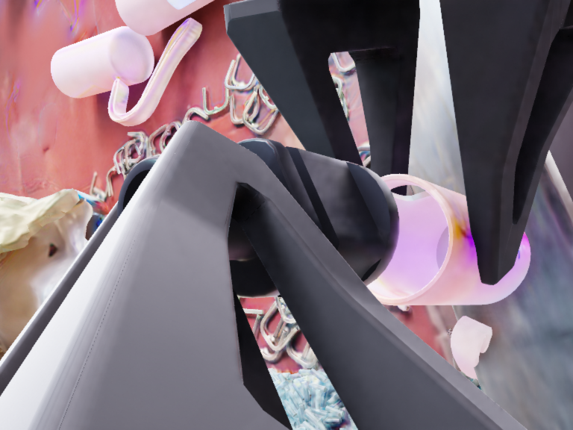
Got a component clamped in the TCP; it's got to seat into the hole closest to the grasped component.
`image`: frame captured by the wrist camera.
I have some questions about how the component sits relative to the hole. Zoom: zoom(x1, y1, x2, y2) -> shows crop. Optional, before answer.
zoom(210, 90, 480, 360)
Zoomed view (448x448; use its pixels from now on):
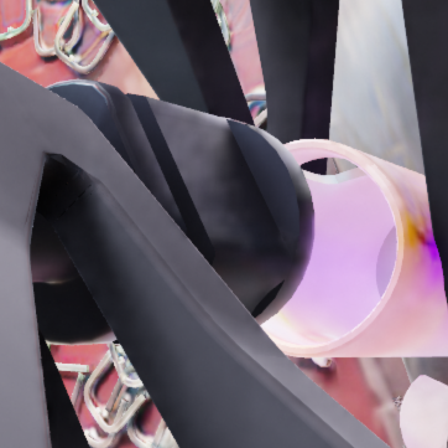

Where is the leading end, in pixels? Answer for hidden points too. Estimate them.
(220, 227)

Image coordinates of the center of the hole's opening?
(301, 246)

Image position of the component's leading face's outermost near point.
(317, 245)

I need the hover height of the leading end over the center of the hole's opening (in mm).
19.1 mm

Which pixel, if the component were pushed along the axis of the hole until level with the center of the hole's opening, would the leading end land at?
(292, 241)

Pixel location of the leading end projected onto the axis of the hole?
(230, 233)

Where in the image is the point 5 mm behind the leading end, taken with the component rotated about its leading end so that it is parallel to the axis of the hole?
(199, 223)

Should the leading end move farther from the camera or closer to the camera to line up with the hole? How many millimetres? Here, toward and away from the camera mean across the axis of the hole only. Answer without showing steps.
Closer, 1.6 mm

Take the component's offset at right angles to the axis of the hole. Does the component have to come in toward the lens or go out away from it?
in

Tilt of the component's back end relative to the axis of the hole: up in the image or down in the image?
Down

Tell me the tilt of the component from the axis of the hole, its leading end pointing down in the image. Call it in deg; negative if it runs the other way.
-2
